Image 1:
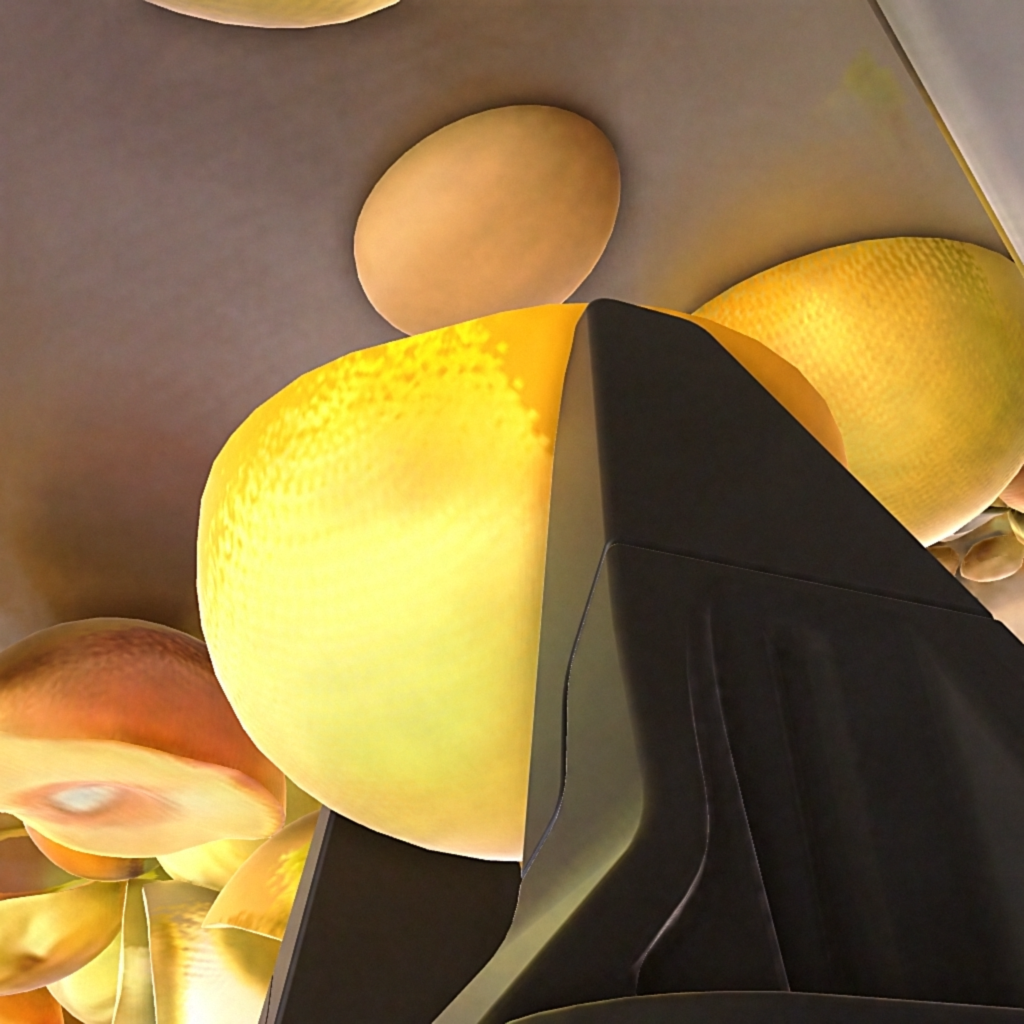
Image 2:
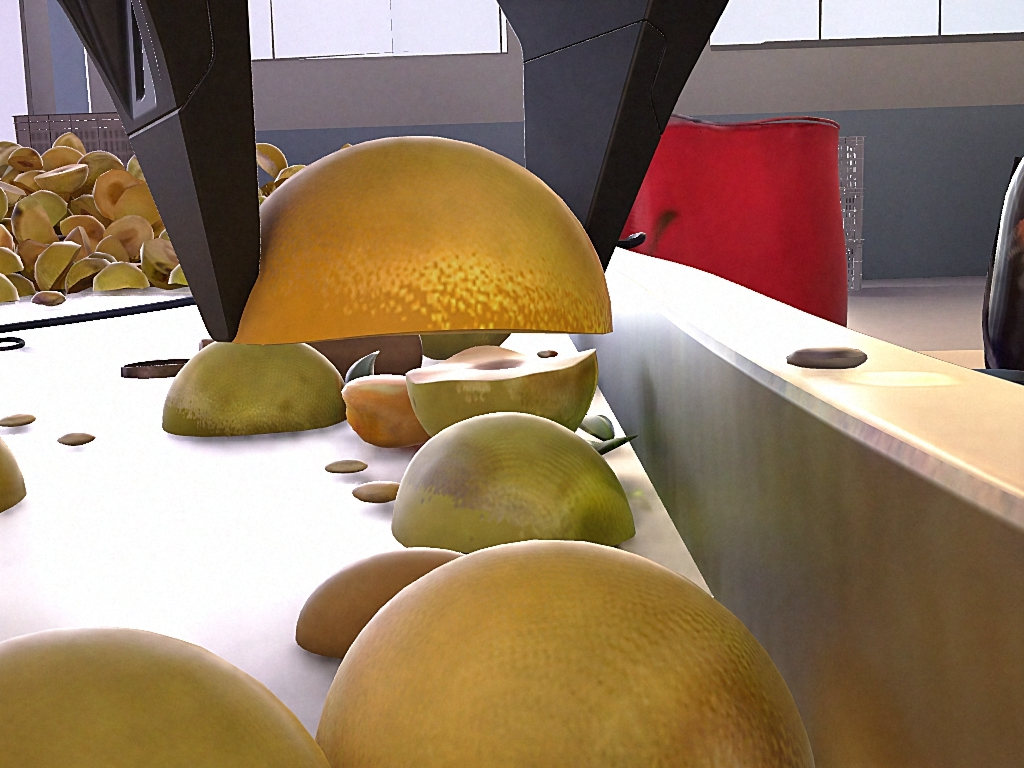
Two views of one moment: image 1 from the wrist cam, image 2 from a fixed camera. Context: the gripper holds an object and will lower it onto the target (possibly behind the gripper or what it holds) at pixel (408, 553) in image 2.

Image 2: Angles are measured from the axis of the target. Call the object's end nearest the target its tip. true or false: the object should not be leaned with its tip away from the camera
false

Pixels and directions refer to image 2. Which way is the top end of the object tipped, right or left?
It's tipped right.

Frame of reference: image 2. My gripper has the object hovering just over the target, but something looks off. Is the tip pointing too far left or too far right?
Too far left.

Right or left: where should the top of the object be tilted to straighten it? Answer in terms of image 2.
left

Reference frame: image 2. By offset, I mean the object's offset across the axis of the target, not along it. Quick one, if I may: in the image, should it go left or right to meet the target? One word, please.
left

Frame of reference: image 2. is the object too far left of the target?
no

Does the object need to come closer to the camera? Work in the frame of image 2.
Yes.

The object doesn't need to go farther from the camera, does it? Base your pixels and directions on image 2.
No, it doesn't.

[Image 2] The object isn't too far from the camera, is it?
Yes, it is.
